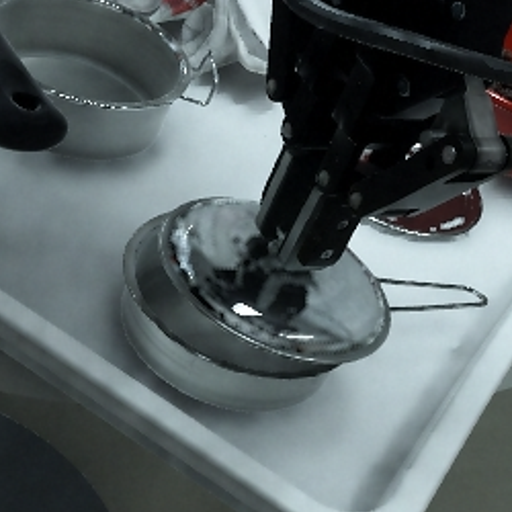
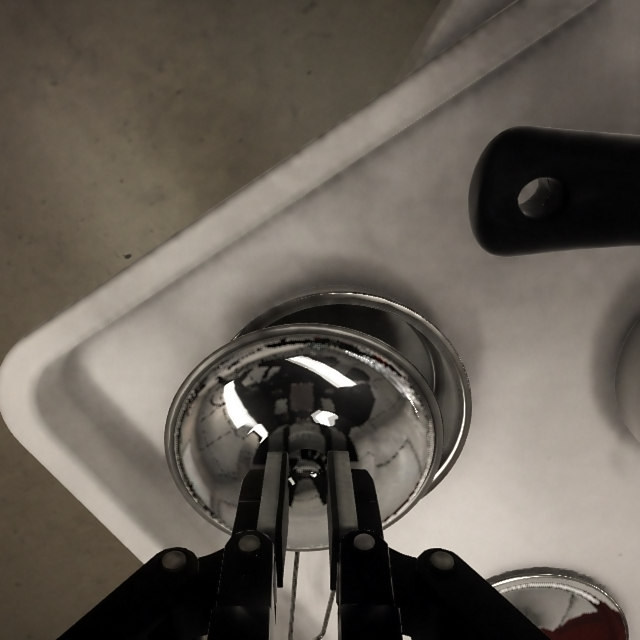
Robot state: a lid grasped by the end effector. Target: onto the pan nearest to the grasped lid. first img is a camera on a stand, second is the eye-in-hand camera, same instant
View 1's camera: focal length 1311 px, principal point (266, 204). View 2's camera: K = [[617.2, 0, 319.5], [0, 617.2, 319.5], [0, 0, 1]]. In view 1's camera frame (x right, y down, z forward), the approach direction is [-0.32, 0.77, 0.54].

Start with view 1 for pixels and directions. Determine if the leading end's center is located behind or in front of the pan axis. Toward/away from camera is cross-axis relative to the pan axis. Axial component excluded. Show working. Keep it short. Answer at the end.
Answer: View 1: leading end at (275, 278), pan at (245, 287)
View 2: leading end at (305, 445), pan at (338, 418)
Let g be the gap along the axis, d the offset away from view 1's camera, and s the offset to the right in view 1
s ≈ 9.1 mm
In view 1 it looks 7.5 mm out along the axis: 0.8 g + 0.6 d - 0.01 s = 7.5
In view 2 it looks -12.3 mm across the axis (right is positive): 0.66 d - 0.75 s = -12.3
Solving: g = 15.7 mm, d = -8.3 mm
So: In front
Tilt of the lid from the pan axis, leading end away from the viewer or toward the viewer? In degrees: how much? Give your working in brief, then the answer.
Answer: Leading end at (275, 278)
10 mm back along its center line: (285, 258)
If it were straight, that would be at (283, 258)
The difference has a component of 0.9 px away from the viewer
At about 1.52 px/mm, that's 0.9 / 1.52 = 0.6 mm
Its rear end leans asin(0.6 / 10) = 3° that way, so its leading end points toward the viewer
So: 3° toward
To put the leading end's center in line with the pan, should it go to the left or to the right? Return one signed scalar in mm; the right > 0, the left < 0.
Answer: -9.1
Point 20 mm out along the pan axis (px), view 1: (261, 248)
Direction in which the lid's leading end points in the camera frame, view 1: [-0.38, 0.78, 0.49]
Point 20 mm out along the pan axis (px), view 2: (341, 449)
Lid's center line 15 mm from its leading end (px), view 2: (306, 474)
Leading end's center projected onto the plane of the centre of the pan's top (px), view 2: (305, 422)
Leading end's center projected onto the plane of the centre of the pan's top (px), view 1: (262, 308)
